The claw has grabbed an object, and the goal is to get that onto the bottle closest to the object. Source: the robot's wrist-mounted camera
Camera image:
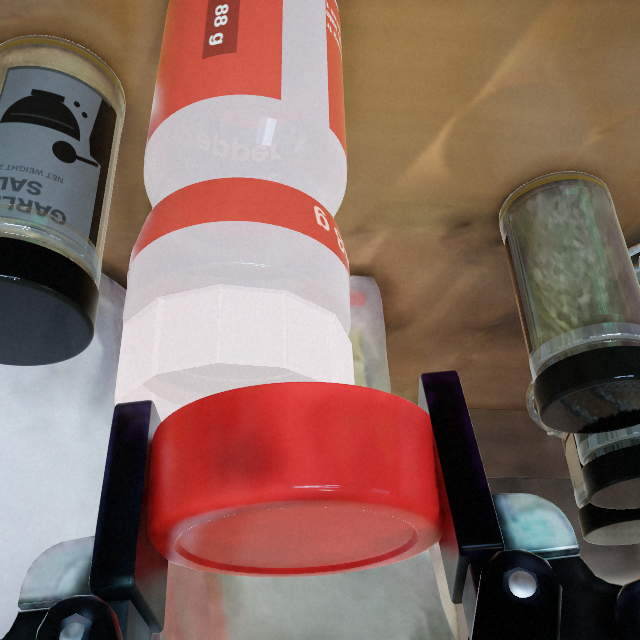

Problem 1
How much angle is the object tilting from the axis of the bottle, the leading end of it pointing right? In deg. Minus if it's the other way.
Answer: 0
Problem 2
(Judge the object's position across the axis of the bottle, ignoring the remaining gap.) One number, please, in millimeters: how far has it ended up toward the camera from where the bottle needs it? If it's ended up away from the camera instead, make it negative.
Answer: +2.3 mm
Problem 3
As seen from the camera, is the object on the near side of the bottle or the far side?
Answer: near
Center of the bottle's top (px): [235, 416]
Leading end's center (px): [296, 444]
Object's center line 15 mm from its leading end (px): [297, 521]
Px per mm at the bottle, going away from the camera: 2.1
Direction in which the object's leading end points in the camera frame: [-0.04, -0.85, 0.53]
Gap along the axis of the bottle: 6.9 mm
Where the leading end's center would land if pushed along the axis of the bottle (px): [295, 411]
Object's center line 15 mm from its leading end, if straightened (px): [297, 521]
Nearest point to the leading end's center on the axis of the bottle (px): [234, 449]
